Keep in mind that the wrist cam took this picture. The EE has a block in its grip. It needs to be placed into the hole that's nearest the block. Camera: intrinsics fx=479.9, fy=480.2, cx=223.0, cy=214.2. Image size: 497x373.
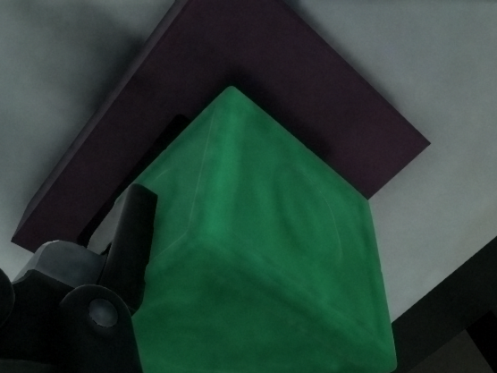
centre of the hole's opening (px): (195, 226)
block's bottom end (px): (238, 199)
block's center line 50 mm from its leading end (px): (221, 347)
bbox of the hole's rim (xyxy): [73, 110, 315, 312]
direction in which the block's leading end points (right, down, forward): [0.10, -0.67, 0.73]
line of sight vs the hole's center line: 35 degrees
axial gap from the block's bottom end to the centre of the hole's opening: 11.9 mm
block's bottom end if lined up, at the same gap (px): (196, 248)
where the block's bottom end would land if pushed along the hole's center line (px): (234, 179)
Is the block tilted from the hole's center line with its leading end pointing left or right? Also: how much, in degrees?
right, 12 degrees
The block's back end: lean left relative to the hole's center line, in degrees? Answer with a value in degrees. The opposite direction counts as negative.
12
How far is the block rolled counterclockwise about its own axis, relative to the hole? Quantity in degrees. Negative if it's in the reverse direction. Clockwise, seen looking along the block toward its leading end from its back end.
-1
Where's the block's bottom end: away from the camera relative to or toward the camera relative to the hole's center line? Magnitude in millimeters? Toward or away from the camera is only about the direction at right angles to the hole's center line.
toward, 15.9 mm
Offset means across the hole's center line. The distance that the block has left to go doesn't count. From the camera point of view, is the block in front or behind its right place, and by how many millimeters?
In front, 15.9 mm
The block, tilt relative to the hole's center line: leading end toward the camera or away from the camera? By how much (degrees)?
toward, 8 degrees
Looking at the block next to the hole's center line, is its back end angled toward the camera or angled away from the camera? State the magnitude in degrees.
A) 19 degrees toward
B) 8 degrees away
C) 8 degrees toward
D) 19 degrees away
B
